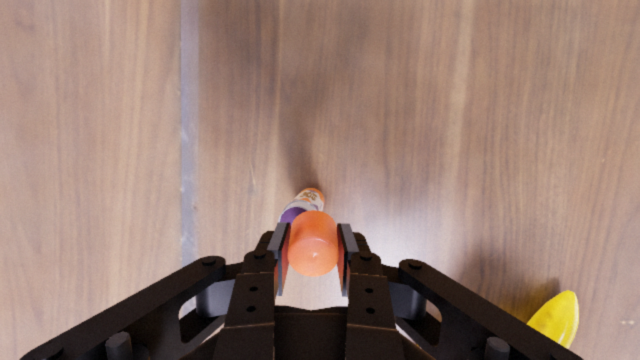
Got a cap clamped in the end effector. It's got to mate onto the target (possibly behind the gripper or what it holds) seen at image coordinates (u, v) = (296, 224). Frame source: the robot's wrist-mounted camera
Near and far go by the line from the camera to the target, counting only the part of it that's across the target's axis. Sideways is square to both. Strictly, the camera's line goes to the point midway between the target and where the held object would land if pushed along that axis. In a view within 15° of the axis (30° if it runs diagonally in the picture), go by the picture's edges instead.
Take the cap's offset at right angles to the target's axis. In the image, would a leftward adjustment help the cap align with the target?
Yes
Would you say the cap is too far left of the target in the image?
No
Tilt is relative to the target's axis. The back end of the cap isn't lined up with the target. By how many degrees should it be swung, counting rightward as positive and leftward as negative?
-11.8°
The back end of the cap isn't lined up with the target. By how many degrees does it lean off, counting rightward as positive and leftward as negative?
+11.8°
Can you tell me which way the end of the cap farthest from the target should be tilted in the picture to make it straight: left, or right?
Left
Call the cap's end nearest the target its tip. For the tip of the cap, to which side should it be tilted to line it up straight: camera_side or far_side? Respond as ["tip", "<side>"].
["tip", "far_side"]
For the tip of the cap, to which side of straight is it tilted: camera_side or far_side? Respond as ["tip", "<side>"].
["tip", "camera_side"]
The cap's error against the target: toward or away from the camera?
Toward
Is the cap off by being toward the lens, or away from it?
Toward the lens, 6.9 mm.
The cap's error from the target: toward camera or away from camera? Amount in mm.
Toward camera, 6.9 mm.
